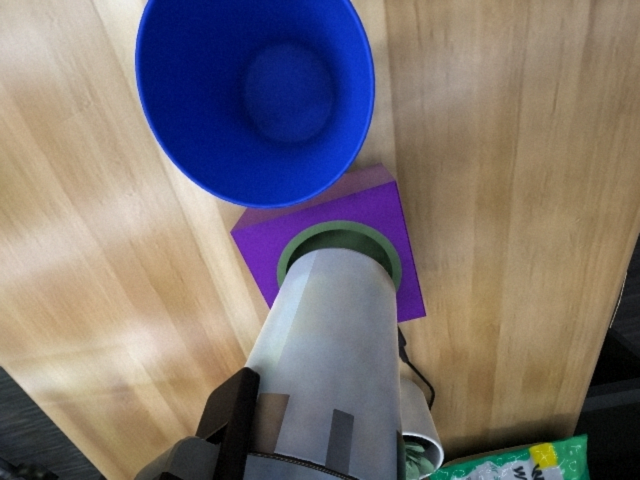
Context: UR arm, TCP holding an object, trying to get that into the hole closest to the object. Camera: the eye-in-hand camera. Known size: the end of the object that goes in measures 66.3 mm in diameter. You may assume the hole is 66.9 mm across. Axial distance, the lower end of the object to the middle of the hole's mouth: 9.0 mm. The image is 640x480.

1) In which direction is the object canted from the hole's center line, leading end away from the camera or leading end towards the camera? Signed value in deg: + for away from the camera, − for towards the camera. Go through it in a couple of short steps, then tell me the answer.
Leading end at (340, 287)
50 mm back along its center line: (324, 364)
If it were straight, that would be at (345, 352)
The difference has a component of 13.0 px away from the camera
At about 1.57 px/mm, that's 13.0 / 1.57 = 8.3 mm
Its tail end leans asin(8.3 / 50) = 10° that way, so its leading end points towards the camera
So: -10
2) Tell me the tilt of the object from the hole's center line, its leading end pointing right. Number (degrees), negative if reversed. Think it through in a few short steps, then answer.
Leading end at (340, 287)
50 mm back along its center line: (324, 364)
If it were straight, that would be at (345, 352)
The difference has a component of 21.3 px left
At about 2.18 px/mm, that's 21.3 / 2.18 = 9.8 mm
Its tail end leans asin(9.8 / 50) = 11° that way, so its leading end points right
So: 11
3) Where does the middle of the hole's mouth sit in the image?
(338, 277)
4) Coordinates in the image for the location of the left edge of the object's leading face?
(290, 283)
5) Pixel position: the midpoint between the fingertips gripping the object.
(306, 411)
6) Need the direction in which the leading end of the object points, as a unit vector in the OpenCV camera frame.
[0.20, -0.59, 0.78]
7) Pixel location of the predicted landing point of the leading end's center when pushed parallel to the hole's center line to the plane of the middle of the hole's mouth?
(339, 279)
